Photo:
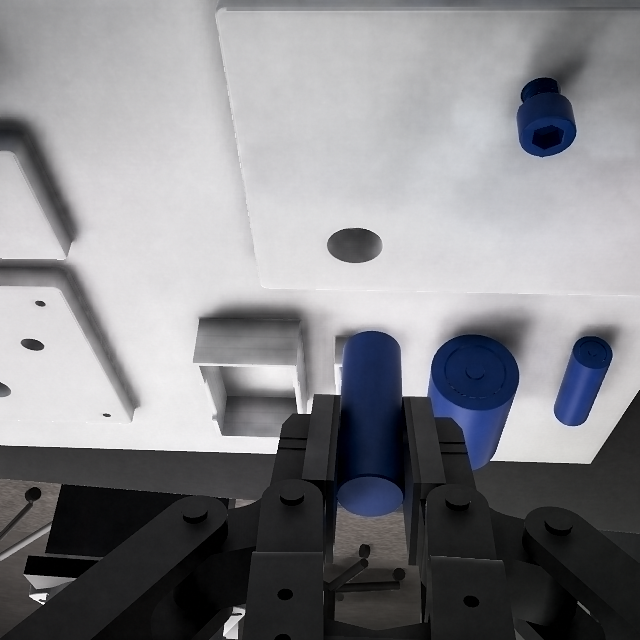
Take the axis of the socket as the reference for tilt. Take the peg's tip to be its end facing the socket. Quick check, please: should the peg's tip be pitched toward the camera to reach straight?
Yes

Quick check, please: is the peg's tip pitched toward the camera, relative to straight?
No

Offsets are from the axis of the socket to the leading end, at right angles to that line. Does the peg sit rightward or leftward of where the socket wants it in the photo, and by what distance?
Rightward, 5.5 mm

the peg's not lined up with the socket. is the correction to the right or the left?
to the left
